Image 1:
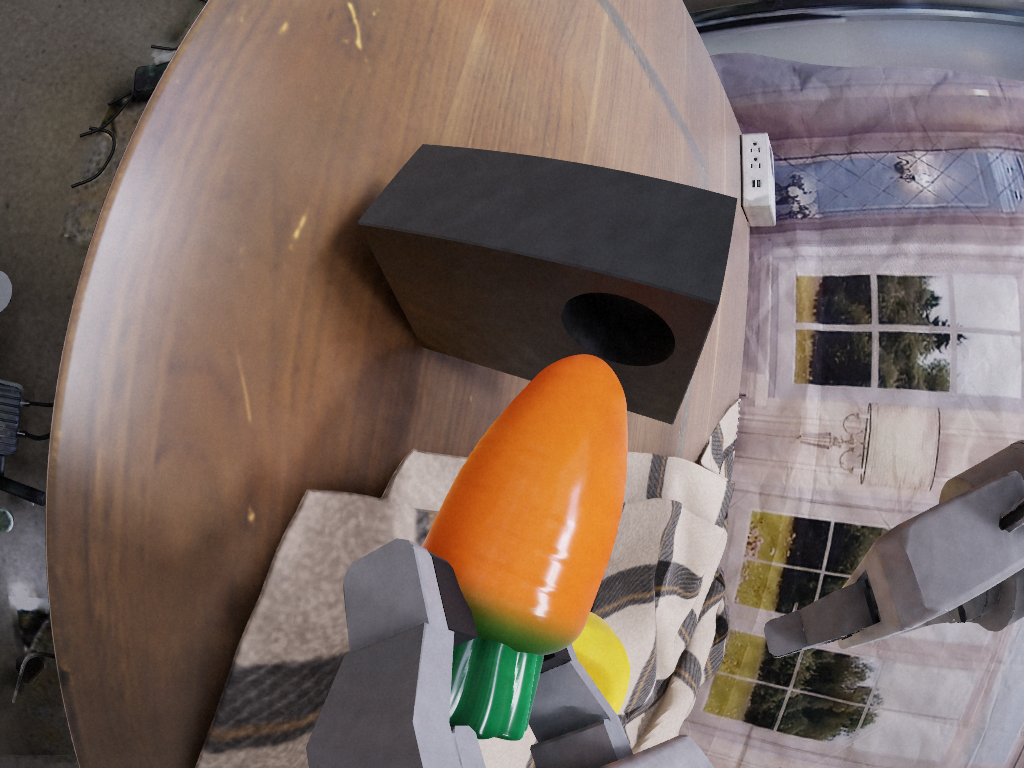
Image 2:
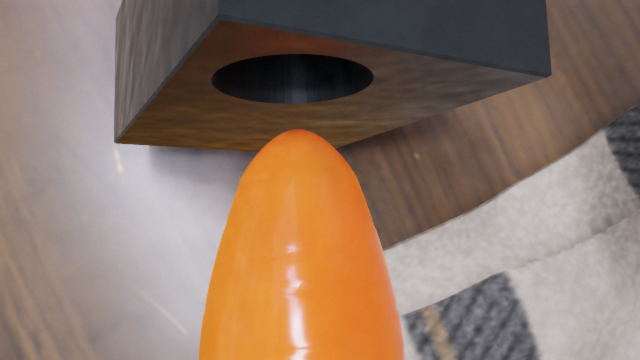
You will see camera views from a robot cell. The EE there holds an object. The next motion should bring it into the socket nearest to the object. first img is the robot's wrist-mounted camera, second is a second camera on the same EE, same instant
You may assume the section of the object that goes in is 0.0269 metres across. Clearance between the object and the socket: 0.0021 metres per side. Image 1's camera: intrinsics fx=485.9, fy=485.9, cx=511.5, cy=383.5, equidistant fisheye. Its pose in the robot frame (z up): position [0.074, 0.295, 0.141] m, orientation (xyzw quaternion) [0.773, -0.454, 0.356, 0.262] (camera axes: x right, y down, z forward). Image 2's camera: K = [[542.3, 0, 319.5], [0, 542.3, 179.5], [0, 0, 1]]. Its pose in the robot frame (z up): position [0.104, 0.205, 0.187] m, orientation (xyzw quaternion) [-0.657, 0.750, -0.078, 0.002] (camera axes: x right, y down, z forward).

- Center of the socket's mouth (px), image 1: (617, 332)
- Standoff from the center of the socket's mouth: 8.4 mm

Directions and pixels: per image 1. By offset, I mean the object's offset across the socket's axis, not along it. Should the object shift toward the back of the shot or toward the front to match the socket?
Toward the front

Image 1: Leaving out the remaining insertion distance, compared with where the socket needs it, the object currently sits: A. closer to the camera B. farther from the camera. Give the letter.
B
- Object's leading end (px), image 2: (297, 130)
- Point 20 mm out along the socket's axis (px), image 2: (295, 186)
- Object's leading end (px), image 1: (594, 359)
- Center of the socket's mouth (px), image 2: (292, 82)
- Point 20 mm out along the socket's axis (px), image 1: (593, 397)
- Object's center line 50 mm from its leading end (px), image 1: (521, 543)
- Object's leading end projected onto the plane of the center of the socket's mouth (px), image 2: (296, 88)
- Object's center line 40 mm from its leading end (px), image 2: (301, 338)
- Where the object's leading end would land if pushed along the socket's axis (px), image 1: (604, 333)

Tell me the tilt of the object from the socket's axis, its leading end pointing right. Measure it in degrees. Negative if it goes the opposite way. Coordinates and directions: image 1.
-0.2
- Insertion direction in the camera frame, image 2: [-0.03, -0.99, 0.12]

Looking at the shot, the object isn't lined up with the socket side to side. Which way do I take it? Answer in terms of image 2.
Left

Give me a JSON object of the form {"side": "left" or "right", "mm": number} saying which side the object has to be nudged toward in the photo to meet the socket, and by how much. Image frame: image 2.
{"side": "left", "mm": 0.7}
